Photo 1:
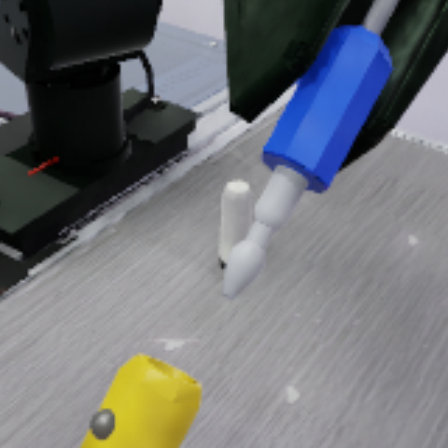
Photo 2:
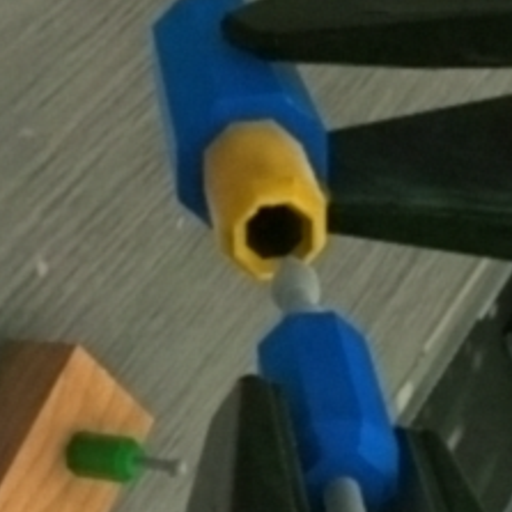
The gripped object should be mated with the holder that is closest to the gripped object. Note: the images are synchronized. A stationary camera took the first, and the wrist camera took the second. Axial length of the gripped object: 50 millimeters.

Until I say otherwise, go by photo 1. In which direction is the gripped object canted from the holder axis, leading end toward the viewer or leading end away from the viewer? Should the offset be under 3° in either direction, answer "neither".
neither
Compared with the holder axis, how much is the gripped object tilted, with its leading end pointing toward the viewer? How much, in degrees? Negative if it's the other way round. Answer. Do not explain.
0
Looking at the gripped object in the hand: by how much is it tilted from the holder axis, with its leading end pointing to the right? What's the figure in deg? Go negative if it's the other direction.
-1
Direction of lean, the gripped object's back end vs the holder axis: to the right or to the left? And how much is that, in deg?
Right, 1°
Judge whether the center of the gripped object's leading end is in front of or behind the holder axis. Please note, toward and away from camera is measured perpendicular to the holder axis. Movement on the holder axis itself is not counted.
In front
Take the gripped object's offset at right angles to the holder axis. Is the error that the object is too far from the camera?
No
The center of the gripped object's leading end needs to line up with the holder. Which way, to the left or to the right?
Left
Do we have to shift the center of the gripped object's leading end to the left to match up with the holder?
Yes
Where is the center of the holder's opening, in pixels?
[169, 370]
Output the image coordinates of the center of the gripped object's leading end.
[226, 297]
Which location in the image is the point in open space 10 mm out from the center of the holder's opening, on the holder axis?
[205, 300]
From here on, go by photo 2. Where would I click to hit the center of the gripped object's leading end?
[288, 263]
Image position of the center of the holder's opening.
[276, 236]
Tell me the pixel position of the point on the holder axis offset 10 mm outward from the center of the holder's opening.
[288, 285]
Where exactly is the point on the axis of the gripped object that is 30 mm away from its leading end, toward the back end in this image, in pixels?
[331, 450]
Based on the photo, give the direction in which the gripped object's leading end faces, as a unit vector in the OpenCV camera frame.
[-0.13, -0.24, 0.96]
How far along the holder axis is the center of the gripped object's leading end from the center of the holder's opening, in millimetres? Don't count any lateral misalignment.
11 mm
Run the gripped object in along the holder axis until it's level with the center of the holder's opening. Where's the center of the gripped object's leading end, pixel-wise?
[274, 209]
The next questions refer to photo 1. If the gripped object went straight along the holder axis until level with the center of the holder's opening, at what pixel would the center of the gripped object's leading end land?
[184, 380]
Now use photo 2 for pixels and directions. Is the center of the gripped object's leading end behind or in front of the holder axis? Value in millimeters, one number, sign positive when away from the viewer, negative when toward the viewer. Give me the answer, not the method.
-3
